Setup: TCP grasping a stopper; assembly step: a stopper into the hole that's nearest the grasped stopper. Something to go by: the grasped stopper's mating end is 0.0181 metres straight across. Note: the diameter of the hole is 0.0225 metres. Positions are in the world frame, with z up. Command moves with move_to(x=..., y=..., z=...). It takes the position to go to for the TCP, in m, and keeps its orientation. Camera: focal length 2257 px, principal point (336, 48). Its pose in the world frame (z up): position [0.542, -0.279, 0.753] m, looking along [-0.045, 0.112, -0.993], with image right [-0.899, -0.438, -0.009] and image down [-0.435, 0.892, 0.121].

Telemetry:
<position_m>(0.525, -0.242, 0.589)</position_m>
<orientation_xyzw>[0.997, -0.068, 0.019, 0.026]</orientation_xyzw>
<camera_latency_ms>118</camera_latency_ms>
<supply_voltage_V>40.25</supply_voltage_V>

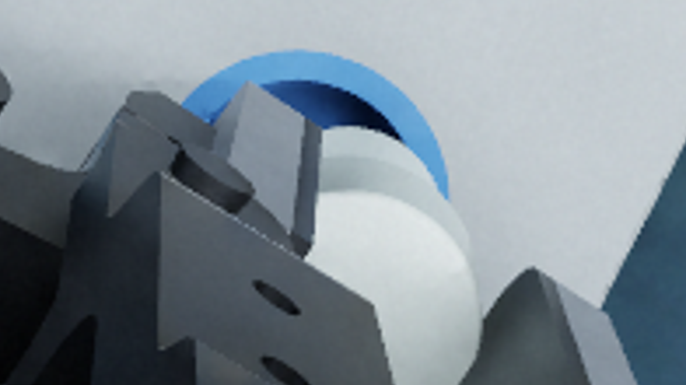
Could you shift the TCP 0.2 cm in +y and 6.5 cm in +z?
move_to(x=0.525, y=-0.240, z=0.654)

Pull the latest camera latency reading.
118 ms

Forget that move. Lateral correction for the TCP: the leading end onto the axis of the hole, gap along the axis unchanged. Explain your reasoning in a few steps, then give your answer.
Now at (0.525, -0.242, 0.589)
Move by (0.004, 0.002, 0.000)
x: 0.525 + 0.004 = 0.529
y: -0.242 + 0.002 = -0.240
z: 0.589 + 0.000 = 0.589
So: move_to(x=0.529, y=-0.240, z=0.589)
